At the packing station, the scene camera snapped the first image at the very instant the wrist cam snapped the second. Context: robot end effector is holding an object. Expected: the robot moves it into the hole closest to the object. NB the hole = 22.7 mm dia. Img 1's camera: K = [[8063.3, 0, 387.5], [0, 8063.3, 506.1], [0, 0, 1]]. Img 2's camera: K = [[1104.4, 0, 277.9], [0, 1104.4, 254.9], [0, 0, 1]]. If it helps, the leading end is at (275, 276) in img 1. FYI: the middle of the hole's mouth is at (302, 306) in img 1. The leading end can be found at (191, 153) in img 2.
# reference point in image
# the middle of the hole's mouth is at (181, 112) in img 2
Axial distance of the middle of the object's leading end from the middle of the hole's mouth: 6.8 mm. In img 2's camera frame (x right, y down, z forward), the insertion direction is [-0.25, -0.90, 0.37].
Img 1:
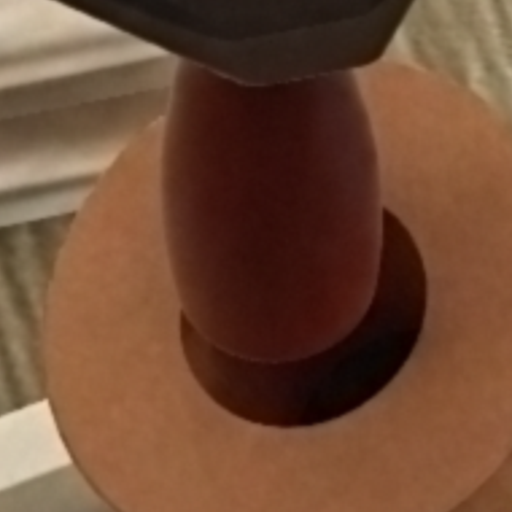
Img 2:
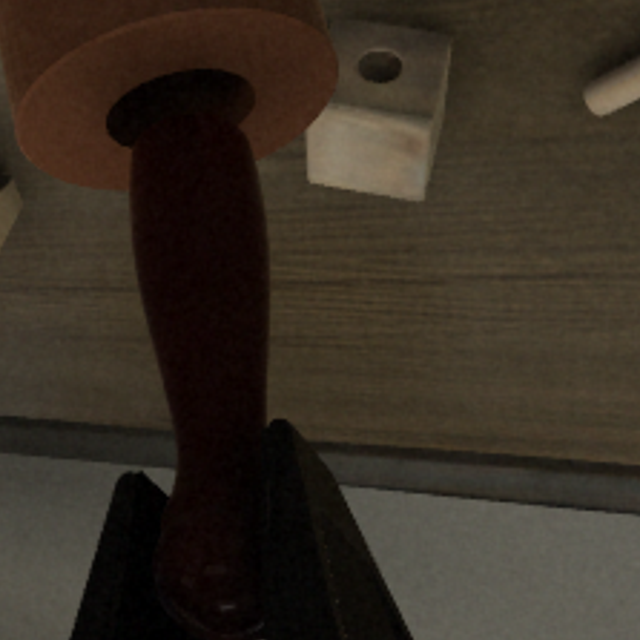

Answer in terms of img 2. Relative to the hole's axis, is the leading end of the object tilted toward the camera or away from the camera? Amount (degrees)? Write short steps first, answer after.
If it were straight, the object would be seen about 62° from end-on
It's seen about 47° from end-on
Its back end leans 62 - 47 = 15° toward the camera, so its leading end points away from the camera
=> Away, 15°
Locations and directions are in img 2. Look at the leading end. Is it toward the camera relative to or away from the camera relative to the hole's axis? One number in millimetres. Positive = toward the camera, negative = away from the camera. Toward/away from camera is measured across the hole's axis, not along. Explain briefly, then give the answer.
Img 2: leading end at (191, 153), hole at (181, 112)
Img 1: leading end at (275, 276), hole at (302, 306)
Let g be the gap along the axis, d the offset away from img 2's camera, and s the offset to the right in img 2
s ≈ -0.1 mm
In img 2 it looks 6.1 mm out along the axis: 0.87 g + 0.5 d = 6.1
In img 1 it looks -0.2 mm across the axis (right is positive): -0.8 d - 0.6 s = -0.2
Solving: g = 6.8 mm, d = 0.3 mm
=> -0.3
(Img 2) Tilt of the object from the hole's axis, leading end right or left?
Right
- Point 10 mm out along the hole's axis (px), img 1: (268, 263)
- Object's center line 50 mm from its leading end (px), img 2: (219, 458)
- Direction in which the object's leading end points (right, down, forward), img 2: [-0.12, -0.78, 0.61]
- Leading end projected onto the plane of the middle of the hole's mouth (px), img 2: (181, 114)
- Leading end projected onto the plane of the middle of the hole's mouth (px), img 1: (299, 306)
